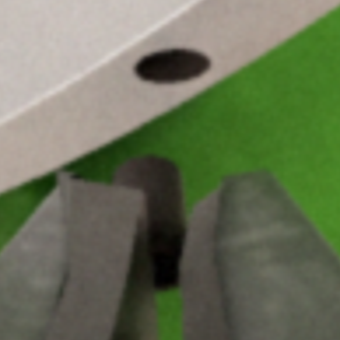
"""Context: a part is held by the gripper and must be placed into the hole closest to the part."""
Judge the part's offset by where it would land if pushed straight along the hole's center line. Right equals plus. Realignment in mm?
2.1 mm
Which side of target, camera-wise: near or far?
Far.
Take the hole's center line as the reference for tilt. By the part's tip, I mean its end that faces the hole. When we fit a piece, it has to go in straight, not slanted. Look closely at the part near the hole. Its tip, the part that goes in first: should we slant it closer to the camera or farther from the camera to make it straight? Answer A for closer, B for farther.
A
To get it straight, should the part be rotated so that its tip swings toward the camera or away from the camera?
Toward the camera
